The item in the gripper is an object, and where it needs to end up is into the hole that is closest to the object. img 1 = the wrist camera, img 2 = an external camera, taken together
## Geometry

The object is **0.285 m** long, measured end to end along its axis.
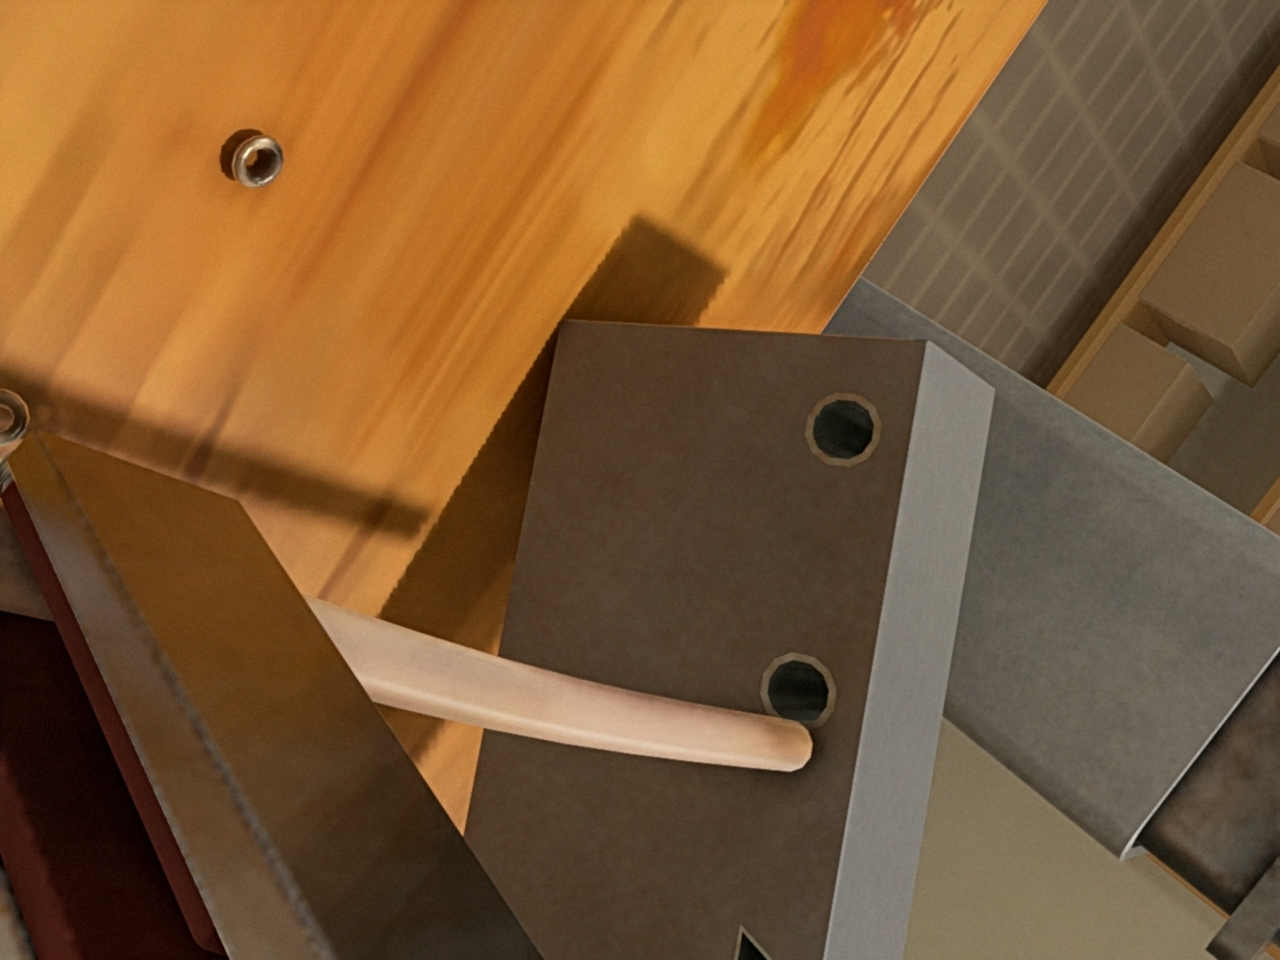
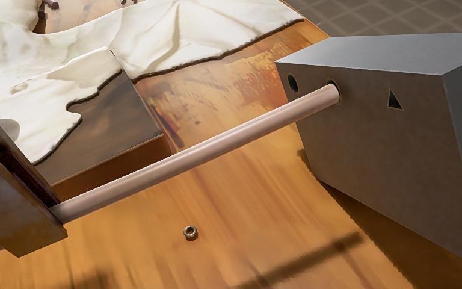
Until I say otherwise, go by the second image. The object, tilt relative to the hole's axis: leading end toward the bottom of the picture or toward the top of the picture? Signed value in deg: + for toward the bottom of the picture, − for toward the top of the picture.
1.3
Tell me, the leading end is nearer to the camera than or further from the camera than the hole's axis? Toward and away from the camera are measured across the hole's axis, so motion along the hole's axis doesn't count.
Nearer
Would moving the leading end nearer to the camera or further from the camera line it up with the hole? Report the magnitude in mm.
Further, 9.1 mm
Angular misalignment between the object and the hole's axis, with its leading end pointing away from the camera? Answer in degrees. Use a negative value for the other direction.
-2.8
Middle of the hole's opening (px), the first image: (797, 691)
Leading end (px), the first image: (789, 745)
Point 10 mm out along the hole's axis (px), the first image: (773, 689)
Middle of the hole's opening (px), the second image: (333, 91)
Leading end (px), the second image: (335, 92)
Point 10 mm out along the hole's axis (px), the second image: (316, 99)
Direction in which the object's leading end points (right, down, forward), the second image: [0.91, -0.40, 0.15]
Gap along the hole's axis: 3.9 mm
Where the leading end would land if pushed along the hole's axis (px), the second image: (342, 89)
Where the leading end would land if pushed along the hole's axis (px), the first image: (798, 745)
